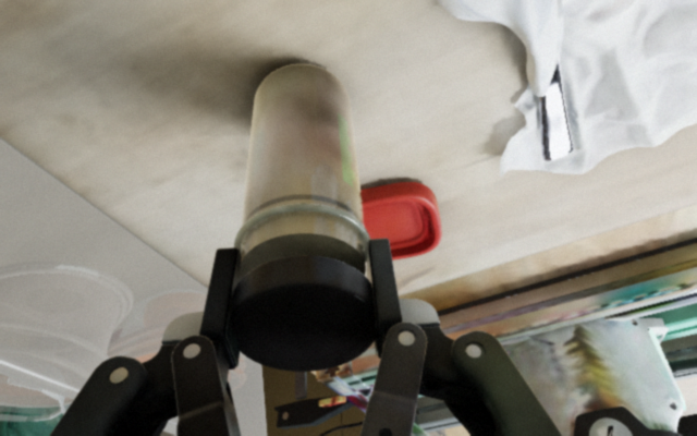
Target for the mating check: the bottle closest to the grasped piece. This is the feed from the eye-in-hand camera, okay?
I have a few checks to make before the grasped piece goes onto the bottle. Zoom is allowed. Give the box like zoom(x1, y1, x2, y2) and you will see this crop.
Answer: zoom(170, 150, 420, 400)
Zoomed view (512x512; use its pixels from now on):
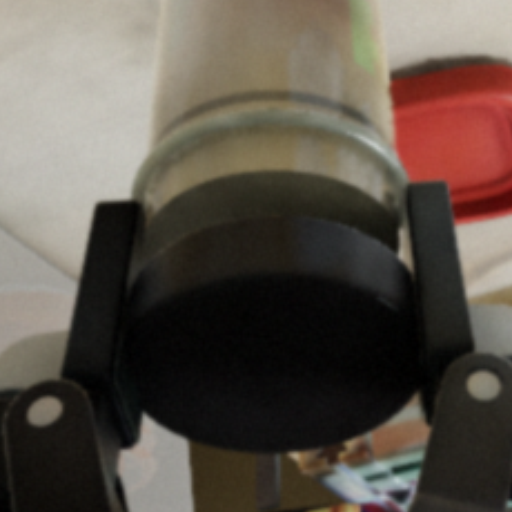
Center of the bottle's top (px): [273, 250]
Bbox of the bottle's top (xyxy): [143, 170, 400, 316]
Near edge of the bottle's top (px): [272, 169]
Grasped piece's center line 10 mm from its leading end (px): [275, 366]
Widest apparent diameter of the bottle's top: 256 px
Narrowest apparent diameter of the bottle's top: 146 px
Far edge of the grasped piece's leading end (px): [276, 400]
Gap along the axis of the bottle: 11.5 mm
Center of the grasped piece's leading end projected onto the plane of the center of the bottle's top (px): [275, 260]
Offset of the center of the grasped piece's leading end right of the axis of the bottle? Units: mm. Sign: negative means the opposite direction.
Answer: +0.4
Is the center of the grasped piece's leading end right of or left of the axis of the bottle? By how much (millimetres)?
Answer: 0.4 mm right
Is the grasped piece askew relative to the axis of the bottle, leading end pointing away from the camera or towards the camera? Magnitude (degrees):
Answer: 8° away
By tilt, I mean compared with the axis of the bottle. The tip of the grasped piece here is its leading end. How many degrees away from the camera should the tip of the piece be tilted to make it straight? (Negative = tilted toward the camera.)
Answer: -8°
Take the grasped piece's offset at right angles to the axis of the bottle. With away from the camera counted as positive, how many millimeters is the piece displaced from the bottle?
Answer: 2.9 mm
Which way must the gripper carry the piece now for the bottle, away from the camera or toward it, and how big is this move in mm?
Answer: Toward the camera, 2.9 mm.
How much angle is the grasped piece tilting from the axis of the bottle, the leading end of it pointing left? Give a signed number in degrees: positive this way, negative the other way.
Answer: -1
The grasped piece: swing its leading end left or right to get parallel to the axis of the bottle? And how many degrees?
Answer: 1° left
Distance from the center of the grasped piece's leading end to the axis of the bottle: 2.9 mm
